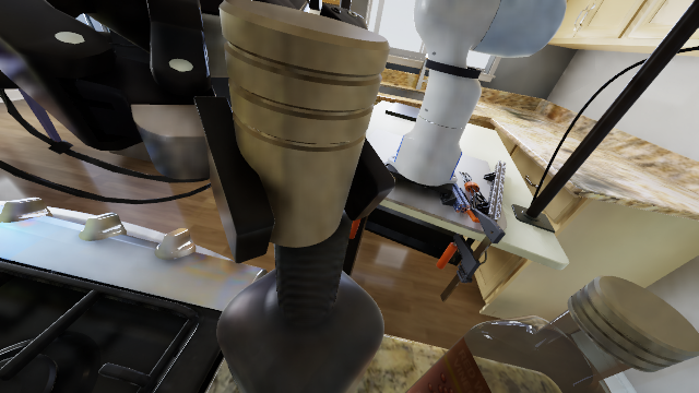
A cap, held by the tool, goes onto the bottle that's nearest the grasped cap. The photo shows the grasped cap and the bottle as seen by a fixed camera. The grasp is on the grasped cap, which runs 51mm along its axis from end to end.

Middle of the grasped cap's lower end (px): (296, 210)
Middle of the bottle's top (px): (314, 211)
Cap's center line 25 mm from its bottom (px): (302, 143)
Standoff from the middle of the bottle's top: 4.1 mm
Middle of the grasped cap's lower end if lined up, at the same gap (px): (314, 203)
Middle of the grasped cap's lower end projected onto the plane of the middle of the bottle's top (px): (296, 219)
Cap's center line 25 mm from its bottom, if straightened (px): (298, 138)
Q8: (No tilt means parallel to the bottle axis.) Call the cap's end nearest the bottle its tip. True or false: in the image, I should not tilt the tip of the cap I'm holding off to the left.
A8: True
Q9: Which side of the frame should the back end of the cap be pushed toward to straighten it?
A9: Left
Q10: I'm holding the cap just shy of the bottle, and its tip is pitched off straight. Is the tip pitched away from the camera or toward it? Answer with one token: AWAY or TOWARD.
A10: AWAY
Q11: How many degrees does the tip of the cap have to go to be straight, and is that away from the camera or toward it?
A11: 5°, toward the camera
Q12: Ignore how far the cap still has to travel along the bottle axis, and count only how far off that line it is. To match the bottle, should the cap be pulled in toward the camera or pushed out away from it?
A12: Pushed out
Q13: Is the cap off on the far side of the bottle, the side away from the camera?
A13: No
